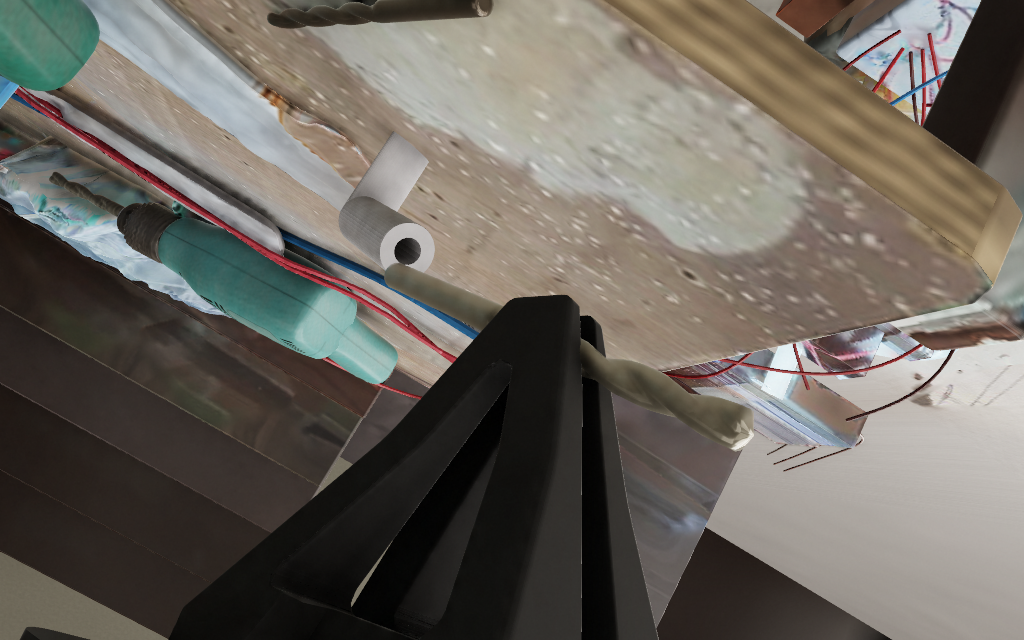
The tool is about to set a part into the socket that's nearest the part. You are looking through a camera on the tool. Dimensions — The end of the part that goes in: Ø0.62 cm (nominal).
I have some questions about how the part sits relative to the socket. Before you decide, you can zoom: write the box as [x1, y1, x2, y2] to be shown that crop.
[280, 190, 490, 400]
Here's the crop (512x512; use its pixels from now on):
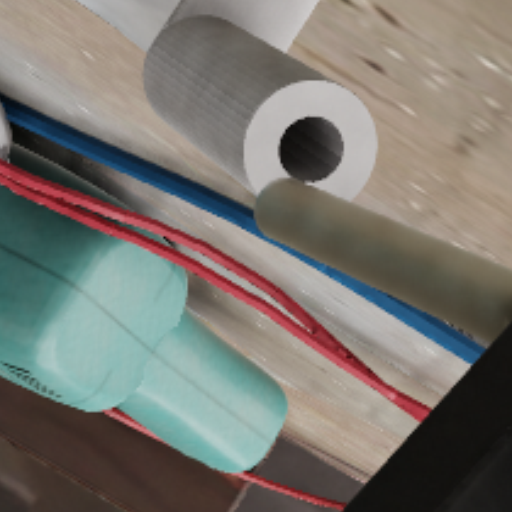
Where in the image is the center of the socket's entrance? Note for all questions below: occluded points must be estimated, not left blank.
(311,149)
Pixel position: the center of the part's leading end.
(283,208)
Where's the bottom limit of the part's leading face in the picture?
(284,240)
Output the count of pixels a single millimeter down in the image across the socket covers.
9.2
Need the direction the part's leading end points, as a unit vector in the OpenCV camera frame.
[-0.59, -0.26, 0.77]
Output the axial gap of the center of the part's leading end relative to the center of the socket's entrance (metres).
0.0220 m
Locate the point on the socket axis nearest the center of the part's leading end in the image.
(382,198)
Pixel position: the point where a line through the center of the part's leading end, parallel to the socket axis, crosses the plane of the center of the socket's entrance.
(219,158)
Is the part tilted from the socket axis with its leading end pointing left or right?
Left
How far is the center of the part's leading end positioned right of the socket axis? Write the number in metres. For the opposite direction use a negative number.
-0.0100
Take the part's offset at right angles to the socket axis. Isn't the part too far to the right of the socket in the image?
No
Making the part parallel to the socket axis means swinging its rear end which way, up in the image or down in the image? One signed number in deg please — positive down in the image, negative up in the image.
0.2
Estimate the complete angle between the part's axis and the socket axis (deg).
10.6°
